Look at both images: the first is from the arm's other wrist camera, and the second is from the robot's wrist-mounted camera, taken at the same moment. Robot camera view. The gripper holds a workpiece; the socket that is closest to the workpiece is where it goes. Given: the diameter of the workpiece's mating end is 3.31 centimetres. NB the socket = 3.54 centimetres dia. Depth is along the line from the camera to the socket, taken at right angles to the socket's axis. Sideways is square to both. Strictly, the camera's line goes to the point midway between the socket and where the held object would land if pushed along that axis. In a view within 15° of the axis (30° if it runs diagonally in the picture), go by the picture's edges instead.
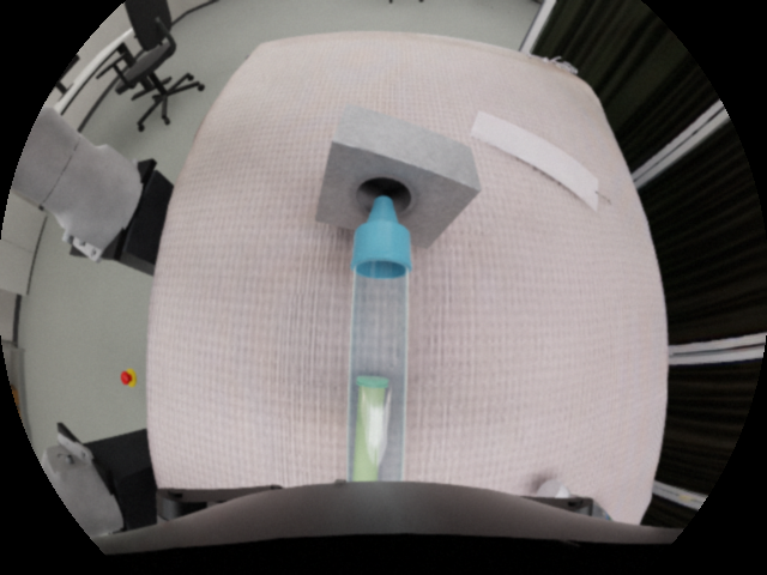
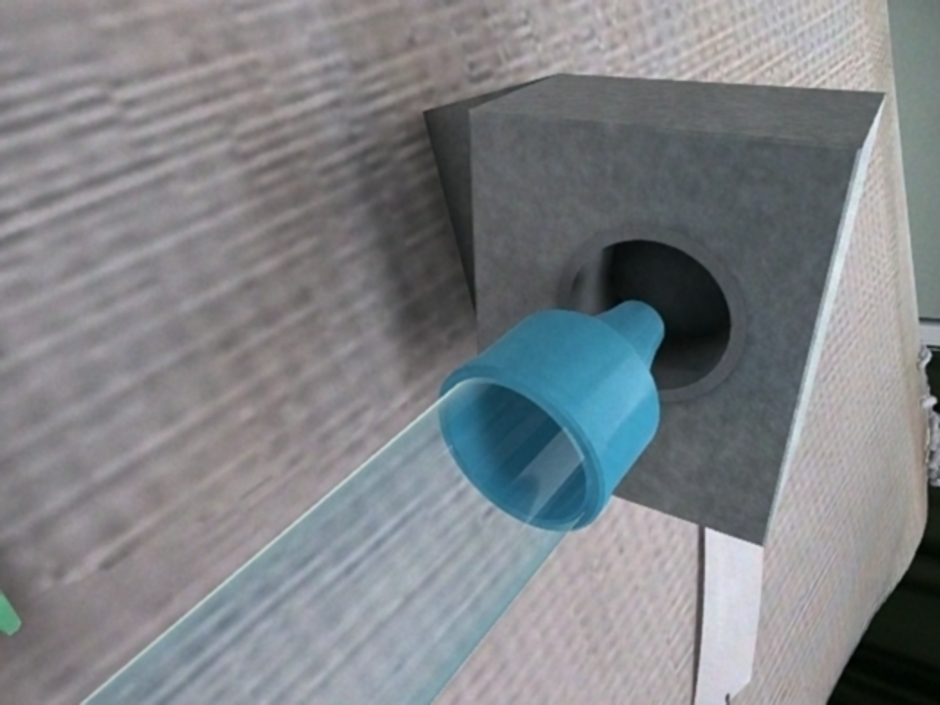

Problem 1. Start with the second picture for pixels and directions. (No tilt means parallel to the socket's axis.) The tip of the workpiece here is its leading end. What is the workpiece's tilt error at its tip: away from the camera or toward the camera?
The tip is off by 7.8° toward the camera.
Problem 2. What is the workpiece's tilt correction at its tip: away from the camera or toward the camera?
The tip needs 7.8° away from the camera.
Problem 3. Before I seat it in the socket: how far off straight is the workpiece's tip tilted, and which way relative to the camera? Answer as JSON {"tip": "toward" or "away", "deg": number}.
{"tip": "toward", "deg": 7.8}
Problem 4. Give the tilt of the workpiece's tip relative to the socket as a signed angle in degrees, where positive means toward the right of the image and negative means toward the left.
+3.9°
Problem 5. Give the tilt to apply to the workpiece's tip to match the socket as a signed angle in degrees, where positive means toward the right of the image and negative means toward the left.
-3.9°
